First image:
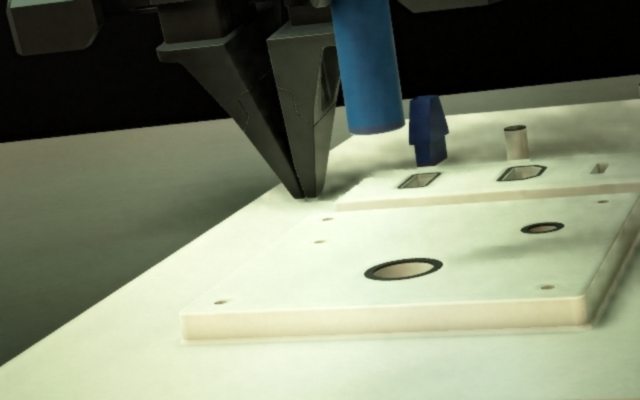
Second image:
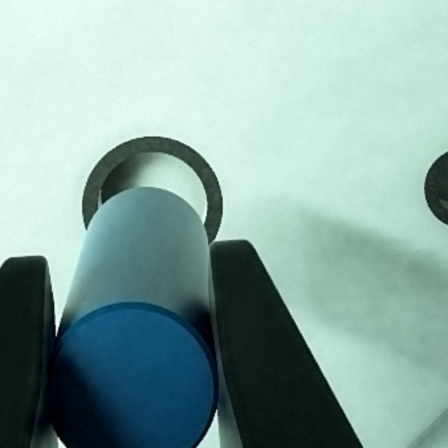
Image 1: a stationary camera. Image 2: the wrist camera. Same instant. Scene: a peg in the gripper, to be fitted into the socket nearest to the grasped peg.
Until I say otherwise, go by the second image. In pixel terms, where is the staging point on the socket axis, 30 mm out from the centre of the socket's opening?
(147, 260)
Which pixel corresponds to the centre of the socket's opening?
(152, 206)
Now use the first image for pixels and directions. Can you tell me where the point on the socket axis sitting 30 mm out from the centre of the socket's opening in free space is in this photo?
(388, 163)
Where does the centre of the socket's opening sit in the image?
(403, 269)
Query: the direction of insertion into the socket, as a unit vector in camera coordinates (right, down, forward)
[0.14, 0.97, 0.20]
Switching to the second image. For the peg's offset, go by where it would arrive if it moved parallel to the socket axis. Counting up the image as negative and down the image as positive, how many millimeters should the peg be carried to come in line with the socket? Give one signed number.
+4.1 mm
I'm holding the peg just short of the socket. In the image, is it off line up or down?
up
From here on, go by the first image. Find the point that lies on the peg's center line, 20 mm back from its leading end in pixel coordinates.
(367, 57)
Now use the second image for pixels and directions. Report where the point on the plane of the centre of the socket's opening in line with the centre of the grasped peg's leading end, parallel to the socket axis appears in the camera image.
(153, 180)
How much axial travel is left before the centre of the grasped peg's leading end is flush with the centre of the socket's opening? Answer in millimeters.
39.1 mm
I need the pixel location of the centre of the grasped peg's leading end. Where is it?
(146, 247)
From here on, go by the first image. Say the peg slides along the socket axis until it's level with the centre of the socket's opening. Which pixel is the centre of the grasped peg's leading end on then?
(396, 266)
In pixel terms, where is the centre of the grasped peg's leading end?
(377, 129)
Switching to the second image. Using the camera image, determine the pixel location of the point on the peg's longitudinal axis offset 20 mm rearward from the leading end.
(141, 294)
